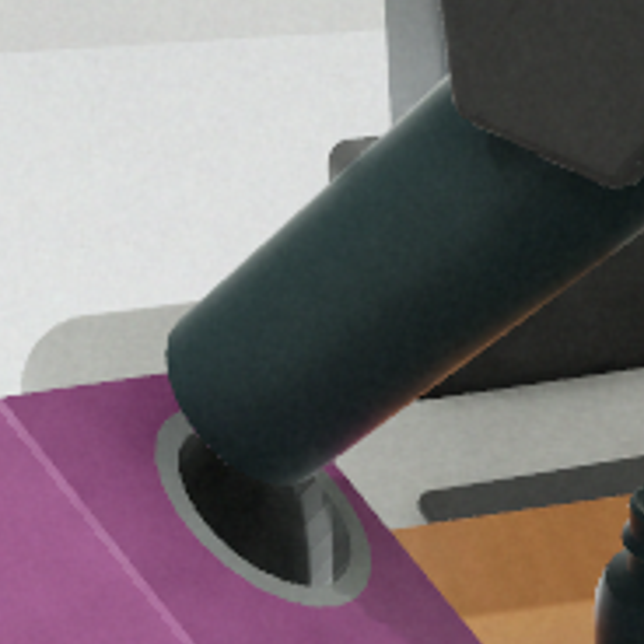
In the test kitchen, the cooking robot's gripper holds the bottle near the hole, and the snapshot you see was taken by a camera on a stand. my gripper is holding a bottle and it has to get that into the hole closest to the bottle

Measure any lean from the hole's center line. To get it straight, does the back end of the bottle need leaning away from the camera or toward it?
Away from the camera
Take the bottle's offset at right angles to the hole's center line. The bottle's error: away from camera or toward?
Away from the camera.
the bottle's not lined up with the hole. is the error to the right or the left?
to the left
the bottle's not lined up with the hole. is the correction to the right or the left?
to the right
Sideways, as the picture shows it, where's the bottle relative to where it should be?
Too far left
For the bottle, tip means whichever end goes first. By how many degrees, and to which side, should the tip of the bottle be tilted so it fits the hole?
9° to the right
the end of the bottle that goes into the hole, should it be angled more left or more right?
right
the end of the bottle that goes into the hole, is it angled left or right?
left
